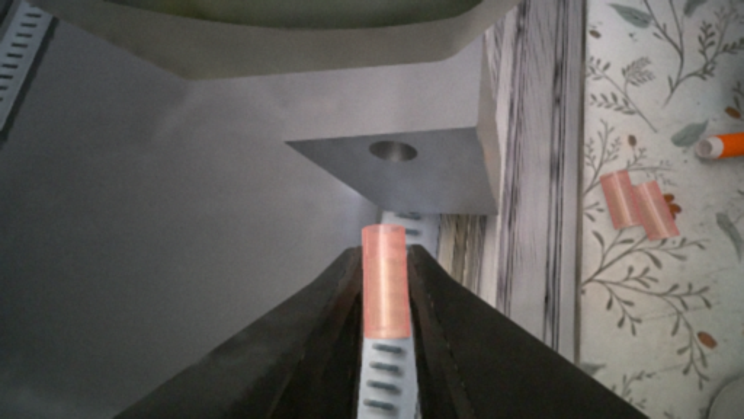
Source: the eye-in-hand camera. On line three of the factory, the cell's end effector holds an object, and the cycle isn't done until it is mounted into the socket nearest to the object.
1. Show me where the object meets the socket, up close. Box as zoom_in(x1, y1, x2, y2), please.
zoom_in(290, 110, 580, 400)
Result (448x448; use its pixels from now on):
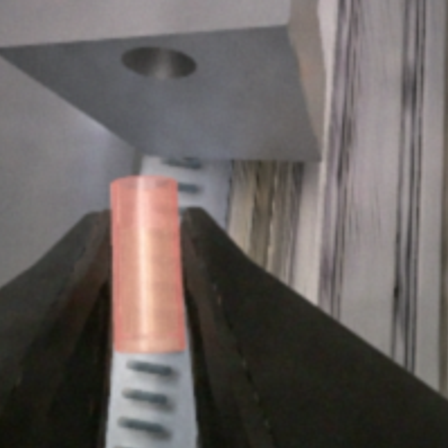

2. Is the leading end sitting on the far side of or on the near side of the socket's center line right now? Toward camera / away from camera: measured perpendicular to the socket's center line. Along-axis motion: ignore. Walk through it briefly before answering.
Leading end at (143, 183), socket at (158, 63)
Gap along the axis ≈ 30.1 mm
Pushed straight in, it lands at (159, 60)
Its miss has a component of 3.7 px to the near side
Scale that way ≈ 1.68 px/mm
Offset = 3.7 / 1.68 = 2.2 mm
Answer: Near side

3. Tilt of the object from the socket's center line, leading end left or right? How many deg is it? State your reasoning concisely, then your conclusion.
Leading end at (143, 183)
30 mm back along its center line: (148, 323)
If it were straight, that would be at (126, 321)
The difference has a component of 22.7 px right
At about 4.76 px/mm, that's 22.7 / 4.76 = 4.8 mm
Its tail end leans asin(4.8 / 30) = 9° that way, so its leading end points left
Answer: Left, 9 degrees

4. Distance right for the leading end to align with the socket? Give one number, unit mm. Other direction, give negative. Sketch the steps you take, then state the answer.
Leading end at (143, 183), socket at (158, 63)
Gap along the axis ≈ 30.1 mm
Pushed straight in, it lands at (159, 60)
Its miss has a component of 0.4 px right
Scale that way ≈ 4.15 px/mm
Offset = 0.4 / 4.15 = 0.1 mm
Answer: -0.1

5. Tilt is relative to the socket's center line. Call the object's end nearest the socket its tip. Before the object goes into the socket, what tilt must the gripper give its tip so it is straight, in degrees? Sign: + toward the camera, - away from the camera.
+4°

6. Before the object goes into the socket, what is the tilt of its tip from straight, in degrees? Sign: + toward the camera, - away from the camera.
-4°

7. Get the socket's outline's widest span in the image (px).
76 px

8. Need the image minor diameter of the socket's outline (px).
30 px

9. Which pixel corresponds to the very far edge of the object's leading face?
(143, 190)

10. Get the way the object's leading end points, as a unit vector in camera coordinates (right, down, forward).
[-0.02, -0.96, 0.28]

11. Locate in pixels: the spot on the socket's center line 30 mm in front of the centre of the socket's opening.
(143, 184)

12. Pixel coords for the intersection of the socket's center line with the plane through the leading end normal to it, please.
(143, 184)

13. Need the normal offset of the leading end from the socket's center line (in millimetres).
2.2 mm
